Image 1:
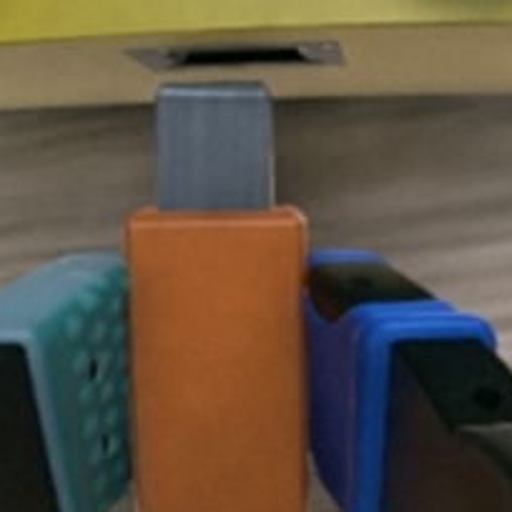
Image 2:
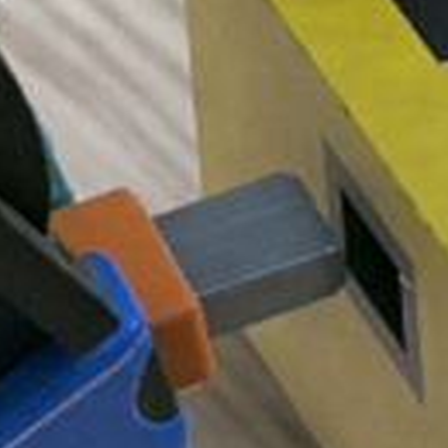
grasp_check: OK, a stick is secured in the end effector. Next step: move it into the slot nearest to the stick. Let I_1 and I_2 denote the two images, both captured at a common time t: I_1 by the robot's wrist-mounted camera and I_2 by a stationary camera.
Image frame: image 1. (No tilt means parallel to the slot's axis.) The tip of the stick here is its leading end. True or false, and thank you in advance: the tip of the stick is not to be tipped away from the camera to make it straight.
False

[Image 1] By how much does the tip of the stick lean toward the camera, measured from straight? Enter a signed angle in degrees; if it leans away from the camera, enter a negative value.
7.3°

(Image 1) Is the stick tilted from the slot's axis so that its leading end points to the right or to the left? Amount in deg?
Left, 0.6°

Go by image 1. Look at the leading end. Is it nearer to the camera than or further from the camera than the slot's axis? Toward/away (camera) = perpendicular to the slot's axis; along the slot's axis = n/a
Nearer
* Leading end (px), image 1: (213, 82)
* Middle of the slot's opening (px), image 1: (238, 57)
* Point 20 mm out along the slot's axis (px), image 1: (239, 232)
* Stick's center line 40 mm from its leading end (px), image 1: (222, 434)
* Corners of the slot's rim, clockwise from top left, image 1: (168, 53), (298, 48), (305, 61), (183, 65)
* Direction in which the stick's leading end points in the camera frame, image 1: [-0.01, -0.99, -0.14]
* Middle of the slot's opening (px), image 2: (373, 269)
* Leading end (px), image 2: (323, 227)
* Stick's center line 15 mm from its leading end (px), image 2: (164, 284)
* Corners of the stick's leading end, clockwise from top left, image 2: (294, 163), (343, 243), (352, 291), (304, 211)
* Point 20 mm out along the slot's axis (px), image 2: (157, 323)
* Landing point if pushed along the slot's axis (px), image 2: (362, 217)
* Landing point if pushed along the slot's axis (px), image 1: (213, 50)
